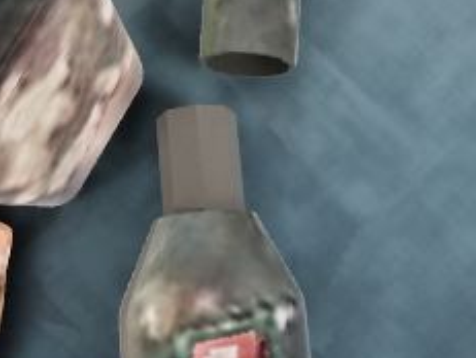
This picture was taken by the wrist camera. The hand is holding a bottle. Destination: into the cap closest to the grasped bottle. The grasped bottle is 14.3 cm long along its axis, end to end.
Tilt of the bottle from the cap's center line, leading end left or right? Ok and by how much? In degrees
left, 9°
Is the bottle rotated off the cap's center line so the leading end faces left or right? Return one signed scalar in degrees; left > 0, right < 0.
9
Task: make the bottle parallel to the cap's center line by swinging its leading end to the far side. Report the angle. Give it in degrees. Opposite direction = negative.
-5
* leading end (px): (195, 115)
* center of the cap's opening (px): (247, 65)
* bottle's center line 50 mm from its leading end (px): (210, 294)
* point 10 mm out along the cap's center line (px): (245, 100)
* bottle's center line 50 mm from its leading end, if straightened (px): (183, 293)
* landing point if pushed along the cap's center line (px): (199, 64)
